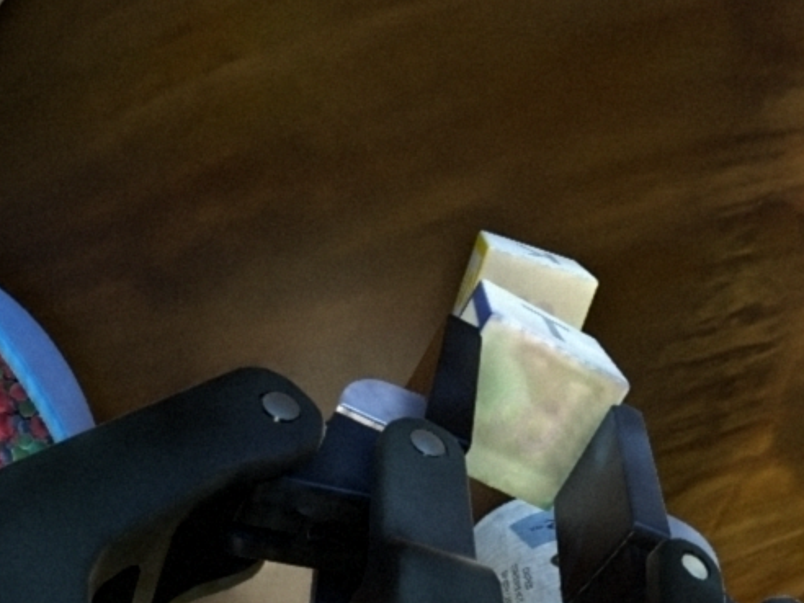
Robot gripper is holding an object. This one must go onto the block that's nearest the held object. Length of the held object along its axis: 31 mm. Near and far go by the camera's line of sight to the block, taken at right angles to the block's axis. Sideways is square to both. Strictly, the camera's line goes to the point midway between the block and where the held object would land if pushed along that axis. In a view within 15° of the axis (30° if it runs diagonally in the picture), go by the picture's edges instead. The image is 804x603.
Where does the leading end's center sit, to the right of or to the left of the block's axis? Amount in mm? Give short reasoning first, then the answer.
Leading end at [505, 366], block at [525, 318]
Gap along the axis ≈ 21.9 mm
Pushed straight on, it lands at [495, 339]
Its miss has a component of 36.1 px left
Scale that way ≈ 4.04 px/mm
Offset = 36.1 / 4.04 = 8.9 mm
Answer: Left, 8.9 mm
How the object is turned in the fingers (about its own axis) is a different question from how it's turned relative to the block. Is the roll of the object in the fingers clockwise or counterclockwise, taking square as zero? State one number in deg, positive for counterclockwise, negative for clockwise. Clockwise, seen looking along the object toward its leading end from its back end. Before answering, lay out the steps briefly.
Across its leading end, its midline runs from [473, 421] to [539, 308]
Square in the fingers, that would run from [474, 422] to [538, 307]
So it's rolled about 1° clockwise
Answer: -1
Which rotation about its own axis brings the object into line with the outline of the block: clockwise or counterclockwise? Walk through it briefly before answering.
Across its leading end, its midline runs from [473, 421] to [539, 308]
Matched to the block, that would run from [484, 426] to [528, 303]
So it's rolled about 11° clockwise
Answer: Counterclockwise
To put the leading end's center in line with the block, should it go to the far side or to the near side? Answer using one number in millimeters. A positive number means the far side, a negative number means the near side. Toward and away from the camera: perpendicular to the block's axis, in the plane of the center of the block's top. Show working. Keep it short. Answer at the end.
Leading end at [505, 366], block at [525, 318]
Gap along the axis ≈ 21.9 mm
Pushed straight on, it lands at [495, 339]
Its miss has a component of 6.1 px to the far side
Scale that way ≈ 3.87 px/mm
Offset = 6.1 / 3.87 = 1.6 mm
Answer: -1.6
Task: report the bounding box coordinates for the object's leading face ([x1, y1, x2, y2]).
[413, 275, 597, 449]
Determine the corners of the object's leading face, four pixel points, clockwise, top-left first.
[479, 275], [597, 340], [529, 449], [413, 392]
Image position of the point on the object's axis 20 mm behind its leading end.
[516, 397]
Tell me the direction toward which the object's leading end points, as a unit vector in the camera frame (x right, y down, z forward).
[-0.13, -0.27, 0.95]
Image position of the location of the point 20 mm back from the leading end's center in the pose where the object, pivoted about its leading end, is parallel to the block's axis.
[517, 397]
